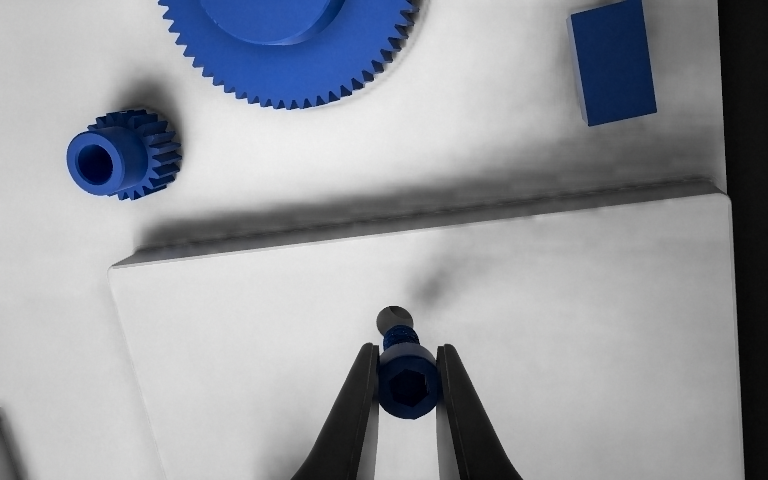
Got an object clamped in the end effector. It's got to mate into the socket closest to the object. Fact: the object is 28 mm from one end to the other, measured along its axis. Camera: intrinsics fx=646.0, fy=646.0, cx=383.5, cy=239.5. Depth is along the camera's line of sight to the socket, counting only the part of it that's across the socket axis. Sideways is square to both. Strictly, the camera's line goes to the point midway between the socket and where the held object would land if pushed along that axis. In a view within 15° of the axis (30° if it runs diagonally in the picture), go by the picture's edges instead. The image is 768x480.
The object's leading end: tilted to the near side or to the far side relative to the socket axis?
far side
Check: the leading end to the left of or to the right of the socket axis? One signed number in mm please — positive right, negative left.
3
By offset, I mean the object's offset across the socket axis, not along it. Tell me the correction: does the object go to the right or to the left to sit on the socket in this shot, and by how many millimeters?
To the left, 3 millimeters
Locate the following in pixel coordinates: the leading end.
[400, 341]
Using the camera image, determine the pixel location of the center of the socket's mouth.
[394, 323]
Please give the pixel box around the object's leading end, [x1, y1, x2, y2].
[382, 324, 418, 358]
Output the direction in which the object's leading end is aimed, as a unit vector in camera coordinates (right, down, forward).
[-0.03, -0.15, 0.99]
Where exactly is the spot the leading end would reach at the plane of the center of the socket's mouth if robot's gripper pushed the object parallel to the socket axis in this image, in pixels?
[407, 326]
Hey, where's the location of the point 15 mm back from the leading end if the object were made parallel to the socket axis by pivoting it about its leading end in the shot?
[387, 371]
